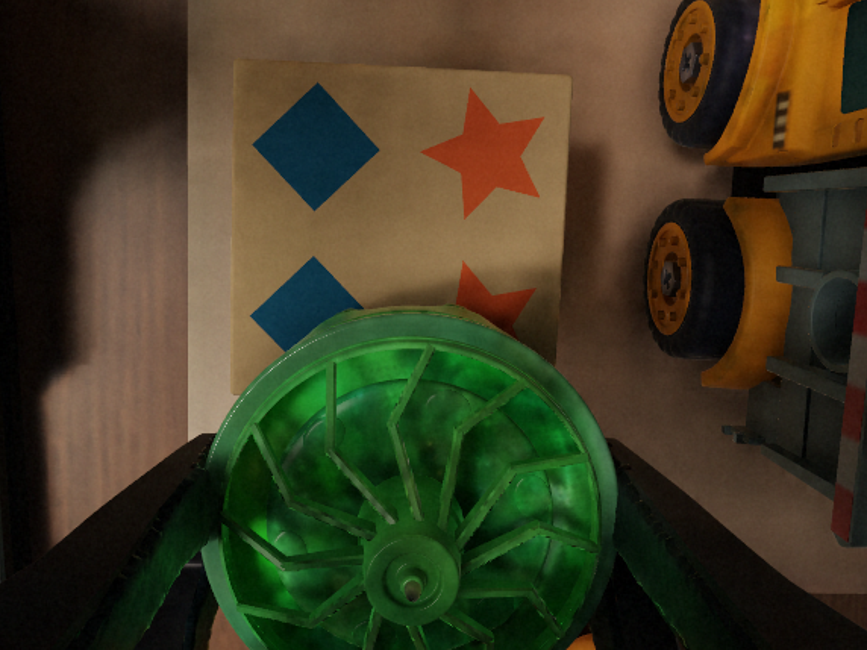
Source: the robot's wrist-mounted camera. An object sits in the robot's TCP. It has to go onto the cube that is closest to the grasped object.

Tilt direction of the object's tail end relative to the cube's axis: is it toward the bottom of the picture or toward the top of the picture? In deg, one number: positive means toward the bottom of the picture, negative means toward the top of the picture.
0.5
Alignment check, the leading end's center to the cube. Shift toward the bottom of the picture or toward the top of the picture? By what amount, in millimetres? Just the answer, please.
Up, 33 mm
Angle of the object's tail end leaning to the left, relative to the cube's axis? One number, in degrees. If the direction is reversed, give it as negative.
1.1
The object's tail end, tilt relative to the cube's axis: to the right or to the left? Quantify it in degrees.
Left, 1.1 deg
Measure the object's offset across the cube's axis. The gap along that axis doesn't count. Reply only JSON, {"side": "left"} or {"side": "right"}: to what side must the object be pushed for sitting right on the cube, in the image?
{"side": "left"}
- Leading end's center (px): (408, 459)
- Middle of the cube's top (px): (399, 237)
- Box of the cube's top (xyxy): [225, 54, 577, 407]
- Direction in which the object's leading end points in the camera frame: [-0.02, -0.12, 0.99]
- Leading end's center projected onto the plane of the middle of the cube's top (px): (408, 458)
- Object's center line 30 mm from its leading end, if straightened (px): (416, 557)
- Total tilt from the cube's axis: 1.2 deg
